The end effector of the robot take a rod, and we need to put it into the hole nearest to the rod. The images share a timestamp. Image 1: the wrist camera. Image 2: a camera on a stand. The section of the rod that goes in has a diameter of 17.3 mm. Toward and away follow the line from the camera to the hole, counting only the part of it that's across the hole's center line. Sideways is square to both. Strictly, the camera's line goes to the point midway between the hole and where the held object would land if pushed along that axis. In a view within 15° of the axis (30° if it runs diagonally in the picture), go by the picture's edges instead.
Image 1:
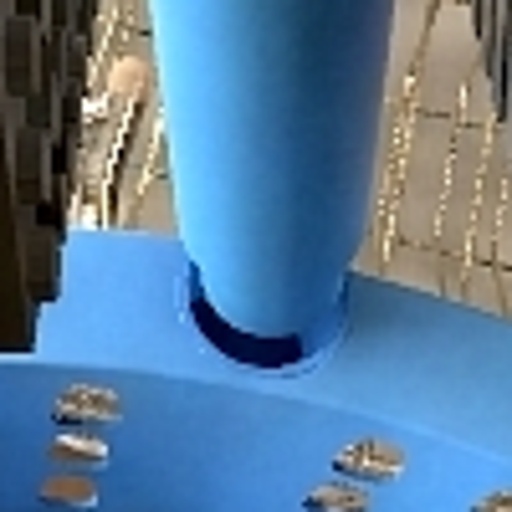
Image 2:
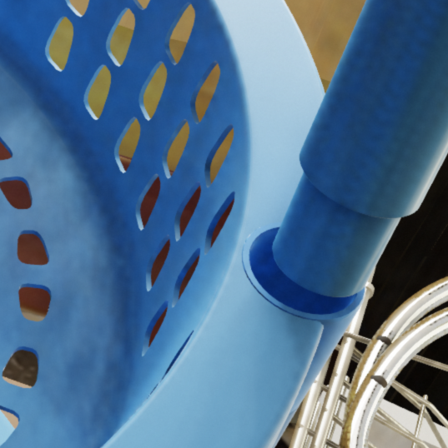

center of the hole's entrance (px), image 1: (267, 292)
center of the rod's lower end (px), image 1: (273, 273)
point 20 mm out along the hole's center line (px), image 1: (298, 232)
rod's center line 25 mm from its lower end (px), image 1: (273, 188)
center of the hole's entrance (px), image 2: (304, 269)
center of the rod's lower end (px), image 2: (318, 265)
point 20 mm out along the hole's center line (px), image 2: (347, 187)
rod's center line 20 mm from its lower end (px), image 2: (363, 170)
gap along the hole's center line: 2 mm
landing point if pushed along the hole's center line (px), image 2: (314, 273)
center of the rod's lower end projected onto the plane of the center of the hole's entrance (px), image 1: (270, 279)

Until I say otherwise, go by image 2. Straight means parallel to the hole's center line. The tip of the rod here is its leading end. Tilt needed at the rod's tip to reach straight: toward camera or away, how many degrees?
Away, 10°

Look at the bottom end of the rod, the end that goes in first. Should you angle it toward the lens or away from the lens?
away
